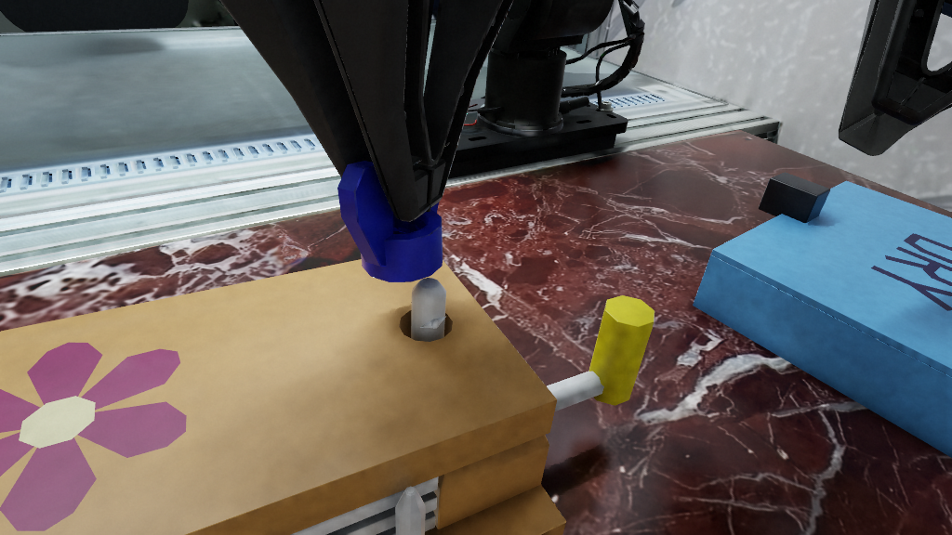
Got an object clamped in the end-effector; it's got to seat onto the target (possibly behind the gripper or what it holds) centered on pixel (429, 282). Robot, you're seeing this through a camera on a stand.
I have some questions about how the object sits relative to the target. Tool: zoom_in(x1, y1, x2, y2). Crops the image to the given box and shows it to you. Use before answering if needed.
zoom_in(340, 190, 470, 320)
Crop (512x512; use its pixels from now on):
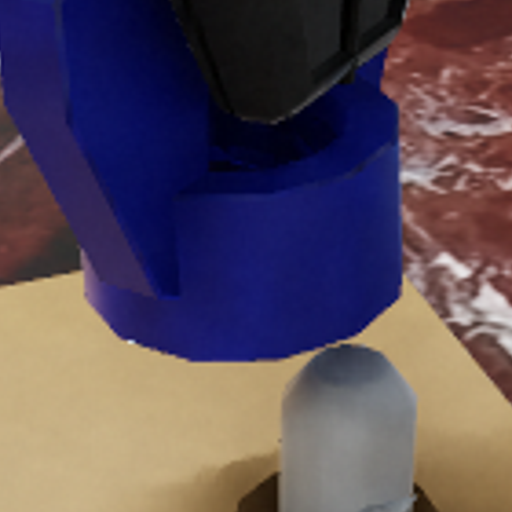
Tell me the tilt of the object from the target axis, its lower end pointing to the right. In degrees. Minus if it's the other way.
3
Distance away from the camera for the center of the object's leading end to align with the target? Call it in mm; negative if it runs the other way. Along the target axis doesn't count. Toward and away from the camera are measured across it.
-6.3
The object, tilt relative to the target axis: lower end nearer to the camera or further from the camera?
nearer
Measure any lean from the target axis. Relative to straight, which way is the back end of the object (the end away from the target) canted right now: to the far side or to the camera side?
Far side
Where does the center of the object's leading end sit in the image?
(247, 283)
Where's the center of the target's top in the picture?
(350, 363)
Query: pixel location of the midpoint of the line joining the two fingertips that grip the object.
(236, 57)
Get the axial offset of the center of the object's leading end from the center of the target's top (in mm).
2.1
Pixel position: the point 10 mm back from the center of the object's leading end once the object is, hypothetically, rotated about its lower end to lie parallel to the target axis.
(247, 155)
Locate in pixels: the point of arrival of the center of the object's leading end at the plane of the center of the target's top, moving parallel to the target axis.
(247, 309)
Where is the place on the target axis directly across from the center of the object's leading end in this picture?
(351, 337)
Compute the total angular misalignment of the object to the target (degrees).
4
